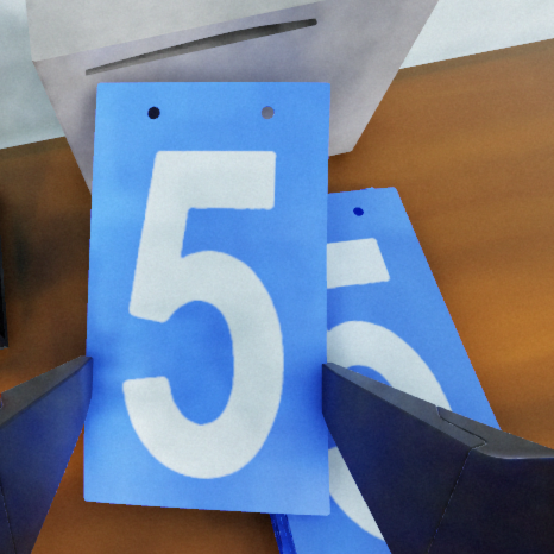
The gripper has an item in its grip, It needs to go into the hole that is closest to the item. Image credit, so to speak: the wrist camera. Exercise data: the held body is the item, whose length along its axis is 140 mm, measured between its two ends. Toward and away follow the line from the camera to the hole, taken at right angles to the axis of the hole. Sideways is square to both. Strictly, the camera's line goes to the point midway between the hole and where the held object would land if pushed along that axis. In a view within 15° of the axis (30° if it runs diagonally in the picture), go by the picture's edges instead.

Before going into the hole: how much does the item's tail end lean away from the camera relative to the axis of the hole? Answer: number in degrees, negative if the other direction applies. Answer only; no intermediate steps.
9.1
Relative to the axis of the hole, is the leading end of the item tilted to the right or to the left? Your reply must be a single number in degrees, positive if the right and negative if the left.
18.0
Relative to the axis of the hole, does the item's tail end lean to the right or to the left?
left
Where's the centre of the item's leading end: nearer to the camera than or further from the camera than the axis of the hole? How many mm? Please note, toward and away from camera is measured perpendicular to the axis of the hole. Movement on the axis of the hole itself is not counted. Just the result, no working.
further, 3.0 mm
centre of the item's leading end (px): [210, 80]
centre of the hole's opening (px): [201, 44]
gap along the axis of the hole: 12.9 mm
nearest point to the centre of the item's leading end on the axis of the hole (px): [210, 70]
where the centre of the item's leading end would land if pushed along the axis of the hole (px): [201, 54]
